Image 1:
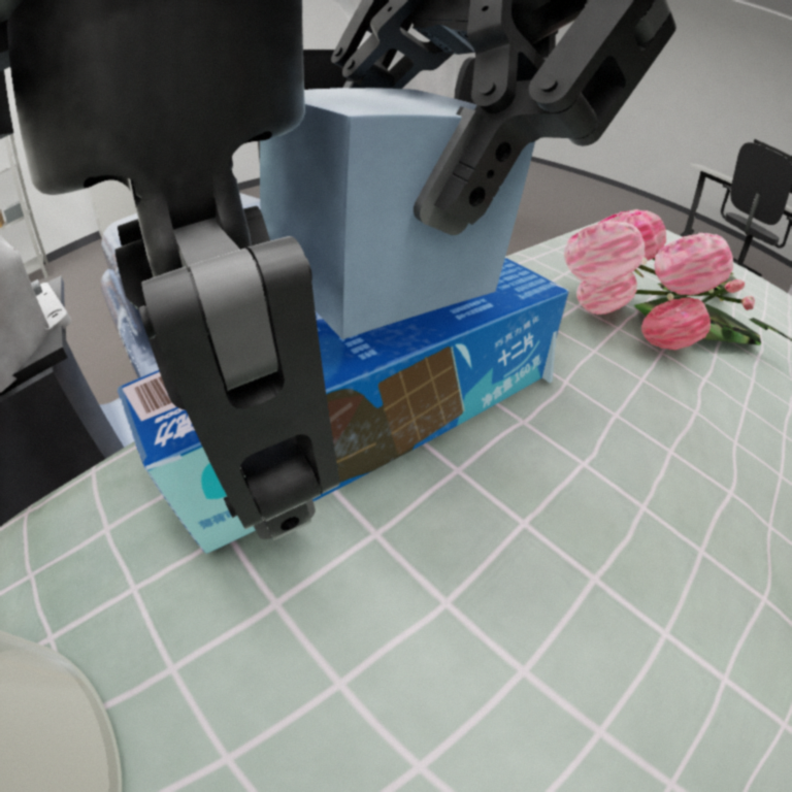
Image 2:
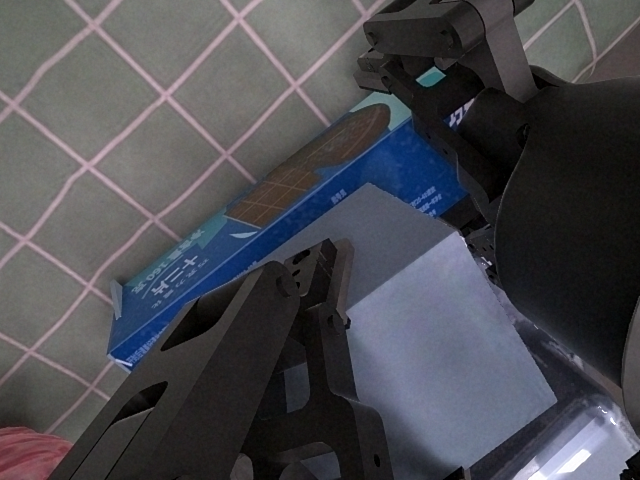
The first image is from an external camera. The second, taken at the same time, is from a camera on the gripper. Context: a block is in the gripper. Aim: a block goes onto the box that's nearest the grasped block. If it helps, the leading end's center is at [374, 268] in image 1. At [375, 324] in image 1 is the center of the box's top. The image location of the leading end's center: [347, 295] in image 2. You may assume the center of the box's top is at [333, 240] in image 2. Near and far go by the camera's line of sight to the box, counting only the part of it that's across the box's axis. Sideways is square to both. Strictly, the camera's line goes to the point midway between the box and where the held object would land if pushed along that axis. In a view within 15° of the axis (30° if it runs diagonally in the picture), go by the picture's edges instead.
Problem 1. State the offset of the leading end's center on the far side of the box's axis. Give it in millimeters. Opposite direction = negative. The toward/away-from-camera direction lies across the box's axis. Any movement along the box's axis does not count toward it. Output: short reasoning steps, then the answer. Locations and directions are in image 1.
Image 1: leading end at [374, 268], box at [375, 324]
Image 2: leading end at [347, 295], box at [333, 240]
Let g be the gap along the axis, d the offset away from image 1's camera, and s the offset to the right in image 1
s ≈ -0.1 mm
In image 1 it looks 24.1 mm out along the axis: 0.84 g + 0.54 d = 24.1
In image 2 it looks -10.8 mm across the axis (right is positive): -0.58 d - 0.81 s = -10.8
Solving: g = 16.6 mm, d = 18.8 mm
Final answer: +18.8
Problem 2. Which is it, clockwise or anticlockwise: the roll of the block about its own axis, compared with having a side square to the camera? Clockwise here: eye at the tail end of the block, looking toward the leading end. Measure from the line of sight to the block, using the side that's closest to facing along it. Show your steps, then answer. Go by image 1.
Across its leading end, its midline runs from [290, 290] to [443, 253]
Square to the camera, that would run from [286, 264] to [461, 276]
So it's rolled about 33° anticlockwise
Final answer: Anticlockwise
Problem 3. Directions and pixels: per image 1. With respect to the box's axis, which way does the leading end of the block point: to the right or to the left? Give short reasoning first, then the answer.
Leading end at [374, 268]
50 mm back along its center line: [383, 154]
If it were straight, that would be at [373, 152]
The difference has a component of 10.0 px to the right
At about 2.72 px/mm, that's 10.0 / 2.72 = 3.7 mm
Its tail end leans asin(3.7 / 50) = 4° that way, so its leading end points to the left
Final answer: Left
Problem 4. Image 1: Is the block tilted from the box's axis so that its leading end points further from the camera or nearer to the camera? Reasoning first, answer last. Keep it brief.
If it were straight, the block would be seen about 65° from end-on
It's seen about 60° from end-on
Its tail end leans 65 - 60 = 5° nearer to the camera, so its leading end points further from the camera
Final answer: Further
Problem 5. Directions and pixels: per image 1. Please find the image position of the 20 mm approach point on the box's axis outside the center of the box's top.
[374, 281]
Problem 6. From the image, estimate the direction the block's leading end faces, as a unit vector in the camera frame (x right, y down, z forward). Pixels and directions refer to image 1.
[-0.09, 0.67, 0.74]
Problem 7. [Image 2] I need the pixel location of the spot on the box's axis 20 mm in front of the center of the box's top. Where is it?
[349, 258]
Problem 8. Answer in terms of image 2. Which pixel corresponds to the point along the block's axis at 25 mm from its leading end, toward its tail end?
[365, 321]
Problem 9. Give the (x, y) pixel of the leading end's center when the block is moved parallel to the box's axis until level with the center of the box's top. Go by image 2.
[334, 277]
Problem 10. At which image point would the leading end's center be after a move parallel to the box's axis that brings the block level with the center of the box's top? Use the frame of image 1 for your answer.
[374, 302]
